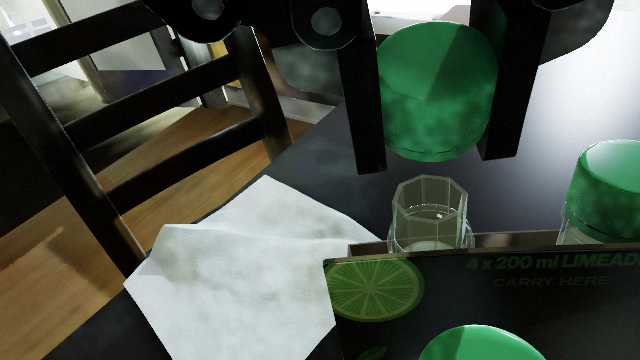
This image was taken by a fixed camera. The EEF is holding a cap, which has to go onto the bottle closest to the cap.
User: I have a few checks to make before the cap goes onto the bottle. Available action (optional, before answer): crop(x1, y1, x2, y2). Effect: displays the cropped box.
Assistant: crop(250, 0, 610, 360)
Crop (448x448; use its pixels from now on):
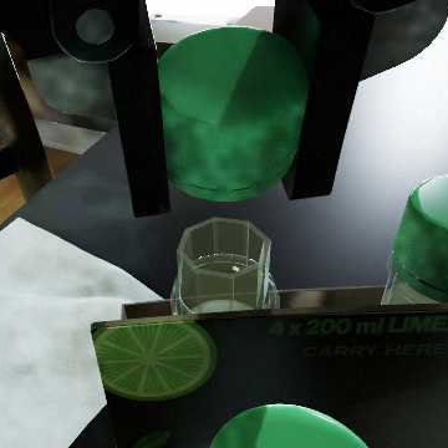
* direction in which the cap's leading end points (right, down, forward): [0.18, 0.54, 0.82]
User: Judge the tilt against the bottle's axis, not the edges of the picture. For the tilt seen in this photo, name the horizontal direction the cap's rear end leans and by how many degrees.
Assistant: Right, 2°
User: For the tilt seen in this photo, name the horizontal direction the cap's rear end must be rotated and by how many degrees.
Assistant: Left, 2°
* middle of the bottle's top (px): (223, 245)
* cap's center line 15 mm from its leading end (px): (226, 88)
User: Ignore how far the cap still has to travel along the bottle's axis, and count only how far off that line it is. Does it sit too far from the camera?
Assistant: No.
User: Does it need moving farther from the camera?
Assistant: Yes.
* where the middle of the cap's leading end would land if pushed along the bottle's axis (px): (224, 251)
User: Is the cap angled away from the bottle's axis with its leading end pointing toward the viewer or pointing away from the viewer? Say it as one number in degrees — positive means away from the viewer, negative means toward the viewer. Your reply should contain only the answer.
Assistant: 17
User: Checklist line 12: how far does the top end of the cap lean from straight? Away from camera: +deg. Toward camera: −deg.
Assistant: -17°
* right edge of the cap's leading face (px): (294, 146)
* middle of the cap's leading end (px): (223, 148)
